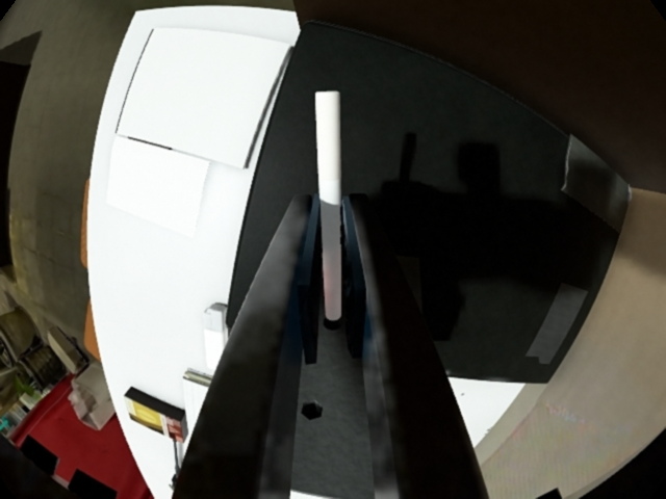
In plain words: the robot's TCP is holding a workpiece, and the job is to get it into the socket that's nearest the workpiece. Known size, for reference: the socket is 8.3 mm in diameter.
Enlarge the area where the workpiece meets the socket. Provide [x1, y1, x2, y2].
[290, 260, 400, 370]
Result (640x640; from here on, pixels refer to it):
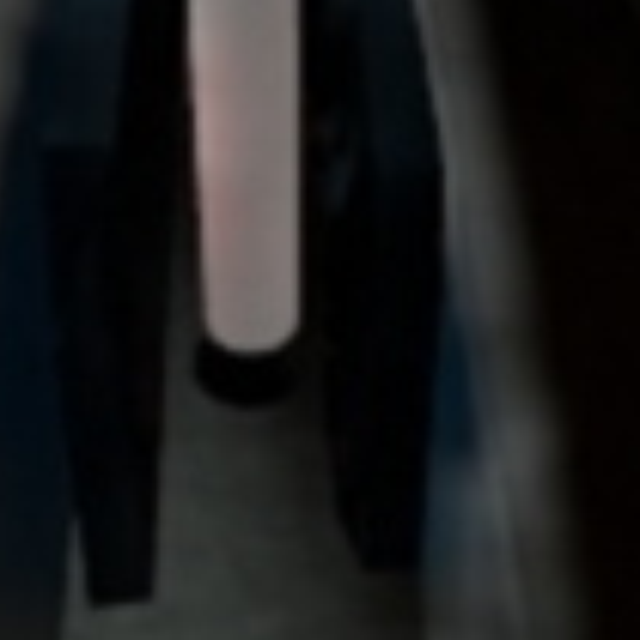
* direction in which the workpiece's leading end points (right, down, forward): [0.02, 0.82, 0.57]
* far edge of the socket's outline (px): [247, 319]
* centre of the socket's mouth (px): [248, 363]
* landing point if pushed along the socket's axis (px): [252, 340]
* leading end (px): [252, 322]
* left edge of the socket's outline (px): [191, 364]

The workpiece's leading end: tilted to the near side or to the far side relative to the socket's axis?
near side

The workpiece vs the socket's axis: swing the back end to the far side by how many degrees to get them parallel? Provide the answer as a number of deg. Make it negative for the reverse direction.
-4

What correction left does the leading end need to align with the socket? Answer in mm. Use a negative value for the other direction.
0.4
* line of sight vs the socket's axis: 37°

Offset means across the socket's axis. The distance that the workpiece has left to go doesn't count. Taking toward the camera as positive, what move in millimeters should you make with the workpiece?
2.2 mm
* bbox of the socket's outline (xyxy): [191, 319, 304, 408]
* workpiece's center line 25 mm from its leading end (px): [245, 65]
